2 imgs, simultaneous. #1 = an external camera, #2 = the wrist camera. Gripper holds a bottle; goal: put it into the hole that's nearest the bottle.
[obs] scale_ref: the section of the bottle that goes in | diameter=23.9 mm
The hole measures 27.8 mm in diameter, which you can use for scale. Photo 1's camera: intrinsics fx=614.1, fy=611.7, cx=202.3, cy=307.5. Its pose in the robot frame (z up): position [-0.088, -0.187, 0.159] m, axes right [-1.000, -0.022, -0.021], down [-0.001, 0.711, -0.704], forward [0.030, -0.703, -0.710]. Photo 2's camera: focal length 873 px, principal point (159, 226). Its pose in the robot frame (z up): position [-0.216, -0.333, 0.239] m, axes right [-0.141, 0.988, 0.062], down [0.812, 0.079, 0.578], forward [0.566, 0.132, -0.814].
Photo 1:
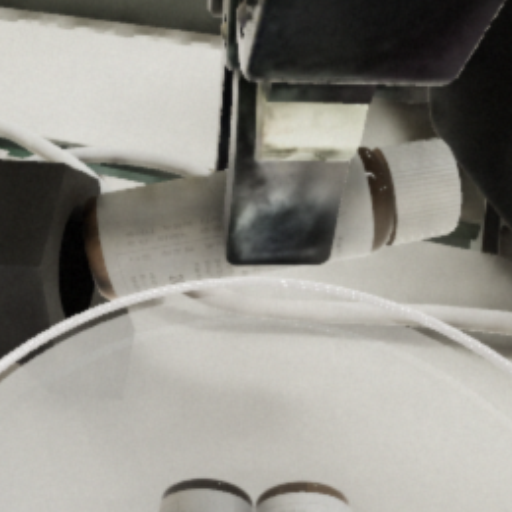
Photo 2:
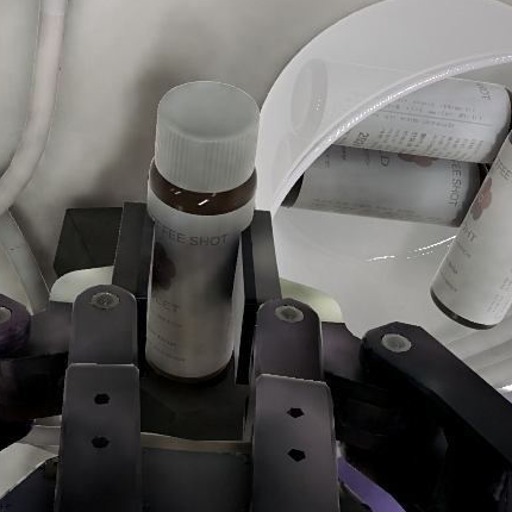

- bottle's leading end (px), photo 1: (95, 249)
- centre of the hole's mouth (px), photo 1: (79, 265)
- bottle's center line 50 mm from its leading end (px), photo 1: (317, 208)
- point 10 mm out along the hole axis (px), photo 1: (122, 268)
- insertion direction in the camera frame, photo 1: [-0.99, -0.08, 0.11]
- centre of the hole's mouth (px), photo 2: (184, 349)
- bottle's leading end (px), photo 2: (187, 349)
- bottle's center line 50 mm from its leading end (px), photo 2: (200, 209)
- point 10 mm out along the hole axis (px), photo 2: (194, 322)
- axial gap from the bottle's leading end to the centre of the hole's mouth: 4.1 mm
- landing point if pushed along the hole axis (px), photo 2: (183, 360)
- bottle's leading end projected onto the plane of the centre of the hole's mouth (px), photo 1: (77, 248)
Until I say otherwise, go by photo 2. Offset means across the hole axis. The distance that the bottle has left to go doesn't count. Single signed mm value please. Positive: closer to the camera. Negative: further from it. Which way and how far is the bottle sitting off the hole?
4.3
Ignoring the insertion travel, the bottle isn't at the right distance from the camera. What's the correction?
Move it farther from the camera.
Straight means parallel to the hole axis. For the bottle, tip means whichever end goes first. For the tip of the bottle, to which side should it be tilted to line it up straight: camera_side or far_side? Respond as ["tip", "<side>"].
["tip", "camera_side"]
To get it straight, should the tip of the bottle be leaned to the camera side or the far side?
Lean it 12° to the camera side.
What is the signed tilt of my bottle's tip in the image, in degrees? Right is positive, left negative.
9°
